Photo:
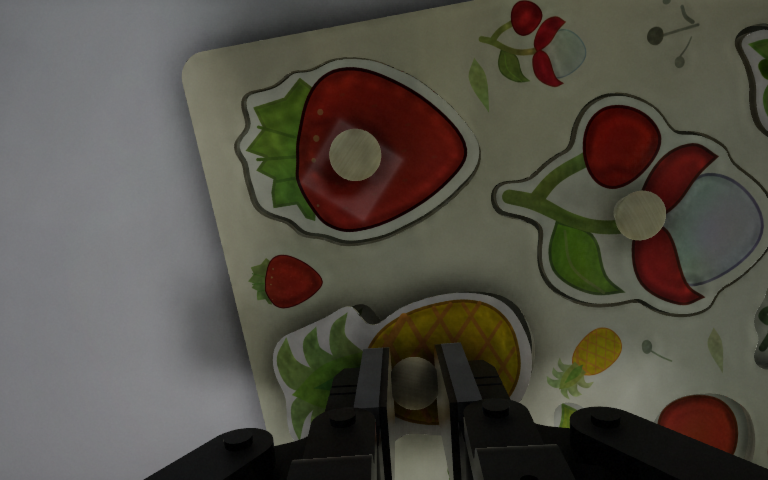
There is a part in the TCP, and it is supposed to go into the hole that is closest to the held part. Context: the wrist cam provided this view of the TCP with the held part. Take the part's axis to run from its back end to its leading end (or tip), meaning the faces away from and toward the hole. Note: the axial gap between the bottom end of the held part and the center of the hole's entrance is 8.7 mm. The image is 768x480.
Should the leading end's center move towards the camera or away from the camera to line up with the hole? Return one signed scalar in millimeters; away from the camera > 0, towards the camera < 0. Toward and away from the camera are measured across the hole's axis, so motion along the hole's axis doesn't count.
3.7

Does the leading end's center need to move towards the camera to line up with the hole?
No

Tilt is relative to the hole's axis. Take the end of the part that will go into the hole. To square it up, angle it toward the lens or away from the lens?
Toward the lens
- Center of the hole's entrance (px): x=413, y=366
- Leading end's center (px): x=403, y=367
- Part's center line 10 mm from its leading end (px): x=404, y=372
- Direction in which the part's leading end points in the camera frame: [0.03, 0.09, 1.00]
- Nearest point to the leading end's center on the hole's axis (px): x=415, y=378
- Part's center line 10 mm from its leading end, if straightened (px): x=405, y=383
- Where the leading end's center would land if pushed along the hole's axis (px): x=402, y=355
